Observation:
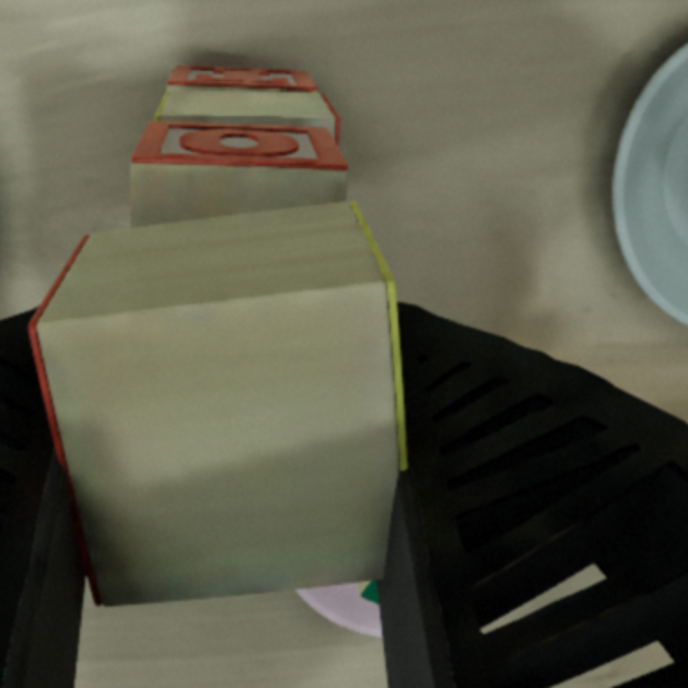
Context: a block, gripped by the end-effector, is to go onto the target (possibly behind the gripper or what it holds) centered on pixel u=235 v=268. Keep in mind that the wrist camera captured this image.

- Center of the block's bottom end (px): (235, 338)
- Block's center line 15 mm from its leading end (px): (234, 393)
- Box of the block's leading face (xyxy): [84, 199, 376, 463]
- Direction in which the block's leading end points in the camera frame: [0.00, -0.35, 0.94]
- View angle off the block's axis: 21°
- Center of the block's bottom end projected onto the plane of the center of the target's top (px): (234, 273)
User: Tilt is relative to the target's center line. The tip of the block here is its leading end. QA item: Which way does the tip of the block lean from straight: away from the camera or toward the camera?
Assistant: The tip leans 2° away from the camera.
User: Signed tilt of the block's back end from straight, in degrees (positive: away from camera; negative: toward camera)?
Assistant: -2°
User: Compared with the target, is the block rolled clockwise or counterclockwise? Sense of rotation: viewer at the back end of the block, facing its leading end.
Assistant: Counterclockwise
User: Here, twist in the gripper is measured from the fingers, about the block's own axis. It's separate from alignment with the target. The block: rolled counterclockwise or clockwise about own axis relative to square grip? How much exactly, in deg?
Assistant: 7° counterclockwise
